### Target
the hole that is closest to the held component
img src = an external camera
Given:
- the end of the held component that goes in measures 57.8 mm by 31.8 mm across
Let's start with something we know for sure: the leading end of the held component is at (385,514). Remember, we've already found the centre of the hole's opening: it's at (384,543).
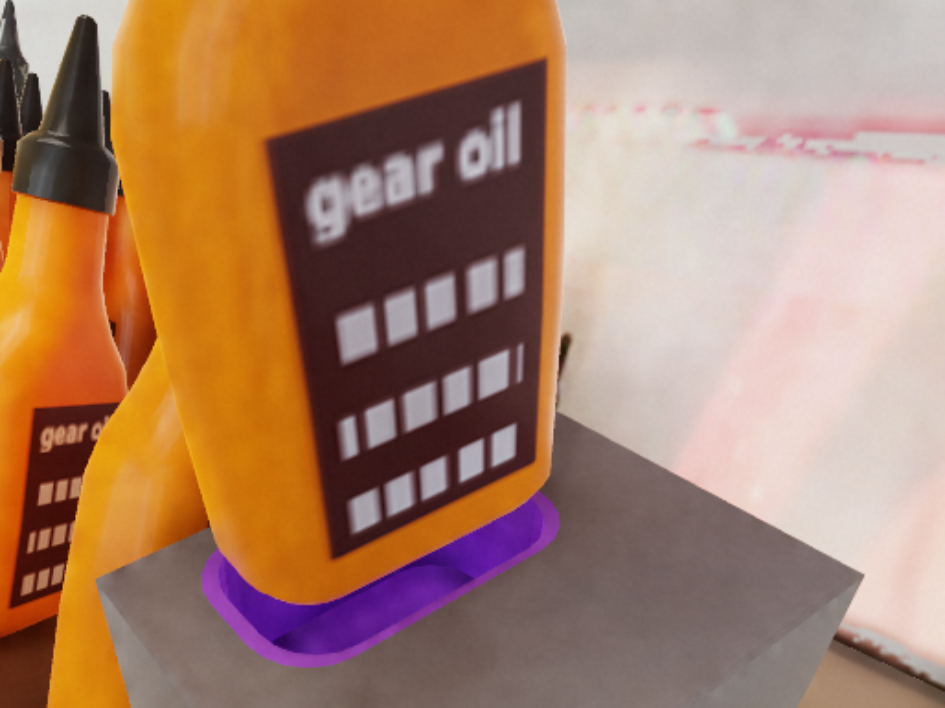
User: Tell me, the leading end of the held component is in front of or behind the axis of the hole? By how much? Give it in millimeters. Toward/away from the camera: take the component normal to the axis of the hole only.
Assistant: 0 mm
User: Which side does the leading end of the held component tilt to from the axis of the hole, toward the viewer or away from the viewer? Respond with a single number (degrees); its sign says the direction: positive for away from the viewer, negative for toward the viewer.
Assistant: -1
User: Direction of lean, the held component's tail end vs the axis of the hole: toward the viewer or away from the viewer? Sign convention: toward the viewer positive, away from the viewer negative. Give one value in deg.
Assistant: -1
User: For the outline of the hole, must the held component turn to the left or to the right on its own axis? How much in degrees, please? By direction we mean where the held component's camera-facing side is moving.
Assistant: 4° right
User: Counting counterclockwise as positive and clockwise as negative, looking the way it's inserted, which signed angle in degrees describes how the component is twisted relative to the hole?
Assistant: -4°
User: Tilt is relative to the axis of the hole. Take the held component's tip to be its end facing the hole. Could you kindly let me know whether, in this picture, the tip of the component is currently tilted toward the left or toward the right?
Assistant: The tip is tilted toward the right.
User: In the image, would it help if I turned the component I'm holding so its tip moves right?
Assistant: No
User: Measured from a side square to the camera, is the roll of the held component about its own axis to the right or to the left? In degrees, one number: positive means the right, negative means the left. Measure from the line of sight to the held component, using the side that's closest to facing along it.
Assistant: 31
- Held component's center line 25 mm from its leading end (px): (372,383)
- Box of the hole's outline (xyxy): [218, 457, 543, 655]
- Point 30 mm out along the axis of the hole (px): (386,393)
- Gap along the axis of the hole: 7 mm
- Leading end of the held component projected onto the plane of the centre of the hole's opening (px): (384,544)
